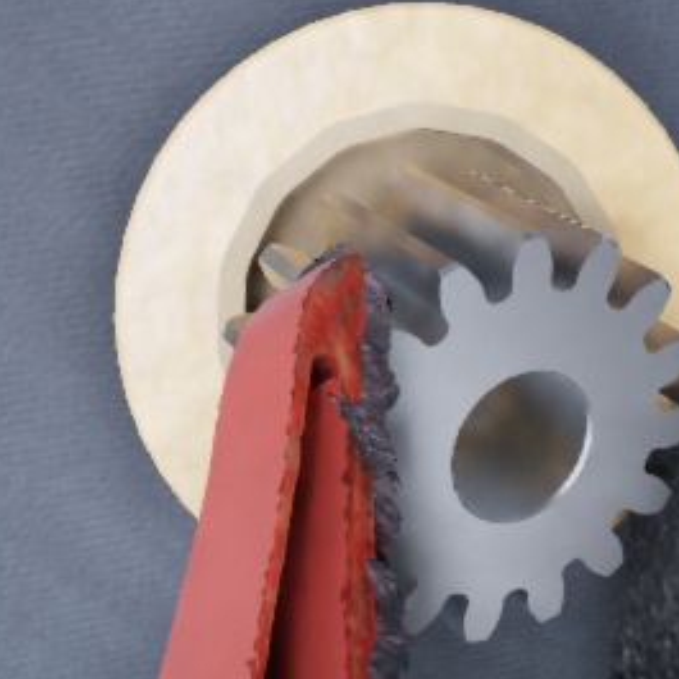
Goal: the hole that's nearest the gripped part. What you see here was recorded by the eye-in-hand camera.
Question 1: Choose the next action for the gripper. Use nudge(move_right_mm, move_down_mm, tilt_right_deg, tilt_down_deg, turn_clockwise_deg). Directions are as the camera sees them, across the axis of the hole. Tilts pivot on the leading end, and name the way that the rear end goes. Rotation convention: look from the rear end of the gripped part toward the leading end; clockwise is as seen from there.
nudge(5.5, -2.4, -18, -13, 0)

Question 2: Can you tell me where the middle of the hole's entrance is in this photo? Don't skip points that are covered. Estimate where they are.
(428, 315)

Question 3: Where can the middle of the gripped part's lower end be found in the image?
(398, 352)

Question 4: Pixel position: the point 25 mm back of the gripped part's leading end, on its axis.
(522, 446)

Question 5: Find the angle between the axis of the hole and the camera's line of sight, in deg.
13.4°

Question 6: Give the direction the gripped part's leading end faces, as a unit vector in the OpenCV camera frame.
[-0.48, -0.33, 0.81]

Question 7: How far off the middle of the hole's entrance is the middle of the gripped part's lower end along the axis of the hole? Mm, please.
Hard to tell from nearly end-on: about 3 to 20 mm. A side view would help.

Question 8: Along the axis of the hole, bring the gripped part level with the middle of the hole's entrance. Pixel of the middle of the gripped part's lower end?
(382, 336)
